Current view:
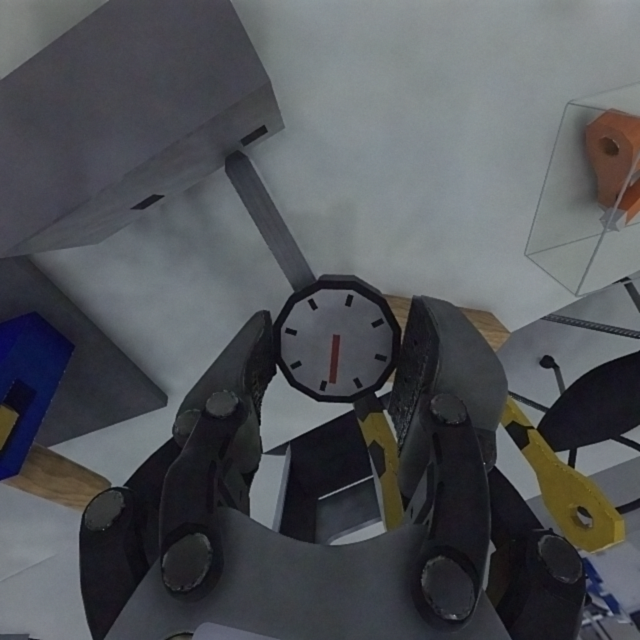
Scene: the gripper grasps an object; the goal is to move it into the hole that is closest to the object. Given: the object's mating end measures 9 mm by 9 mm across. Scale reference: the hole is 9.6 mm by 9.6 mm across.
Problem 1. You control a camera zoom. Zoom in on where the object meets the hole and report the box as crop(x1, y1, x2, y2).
crop(150, 80, 300, 230)
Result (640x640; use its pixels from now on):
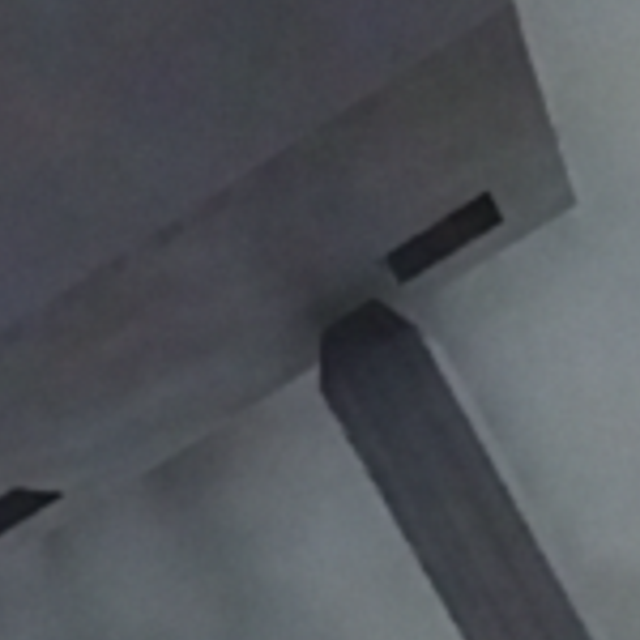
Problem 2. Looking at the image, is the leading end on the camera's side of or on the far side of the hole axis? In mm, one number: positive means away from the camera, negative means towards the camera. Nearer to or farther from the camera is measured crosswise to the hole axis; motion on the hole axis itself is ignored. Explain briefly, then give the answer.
Leading end at (356, 321), hole at (441, 240)
Gap along the axis ≈ 0.5 mm
Pushed straight in, it lands at (353, 315)
Its miss has a component of 19.0 px away from the camera
Scale that way ≈ 3.49 px/mm
Offset = 19.0 / 3.49 = 5.4 mm
Answer: 5.4
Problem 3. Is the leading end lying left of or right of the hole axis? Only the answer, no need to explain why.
left
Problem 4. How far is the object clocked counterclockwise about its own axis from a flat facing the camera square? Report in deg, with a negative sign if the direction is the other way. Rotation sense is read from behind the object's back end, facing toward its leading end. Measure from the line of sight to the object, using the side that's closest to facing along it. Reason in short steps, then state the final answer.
Across its leading end, its midline runs from (322, 344) to (390, 298)
Square to the camera, that would run from (320, 342) to (392, 300)
So it's rolled about 10° counterclockwise
Answer: 10
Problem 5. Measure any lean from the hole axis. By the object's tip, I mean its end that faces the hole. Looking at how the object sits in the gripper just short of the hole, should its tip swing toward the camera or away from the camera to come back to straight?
Its tip should swing 7° toward the camera.
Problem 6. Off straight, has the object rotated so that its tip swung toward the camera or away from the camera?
Away from the camera
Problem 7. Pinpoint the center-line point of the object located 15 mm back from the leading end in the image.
(455, 495)
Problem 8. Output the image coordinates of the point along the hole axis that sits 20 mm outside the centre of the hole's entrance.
(577, 491)
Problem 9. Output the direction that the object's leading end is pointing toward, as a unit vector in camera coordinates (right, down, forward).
[-0.49, -0.86, -0.16]
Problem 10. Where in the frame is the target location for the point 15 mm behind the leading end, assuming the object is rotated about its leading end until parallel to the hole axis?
(457, 499)
